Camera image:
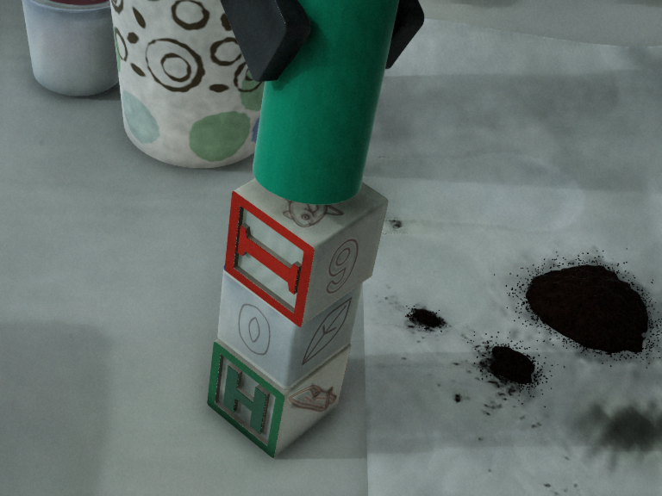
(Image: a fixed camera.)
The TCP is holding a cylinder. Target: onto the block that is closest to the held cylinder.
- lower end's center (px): (306, 177)
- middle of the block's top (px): (311, 194)
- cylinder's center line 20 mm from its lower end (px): (317, 107)
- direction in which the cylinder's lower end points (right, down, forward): [-0.15, 0.84, 0.52]
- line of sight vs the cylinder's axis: 61.8°
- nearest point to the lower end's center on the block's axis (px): (314, 171)
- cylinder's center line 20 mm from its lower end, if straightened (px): (316, 114)
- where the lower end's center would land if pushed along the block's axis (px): (303, 200)

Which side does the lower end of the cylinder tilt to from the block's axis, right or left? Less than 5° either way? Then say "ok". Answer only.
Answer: ok

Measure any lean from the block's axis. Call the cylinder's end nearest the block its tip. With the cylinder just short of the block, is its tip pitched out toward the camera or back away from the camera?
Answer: Out toward the camera

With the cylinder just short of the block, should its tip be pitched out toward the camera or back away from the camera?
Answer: Back away from the camera

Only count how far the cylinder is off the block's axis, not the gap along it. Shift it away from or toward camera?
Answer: Away

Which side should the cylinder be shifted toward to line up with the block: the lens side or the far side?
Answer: the far side
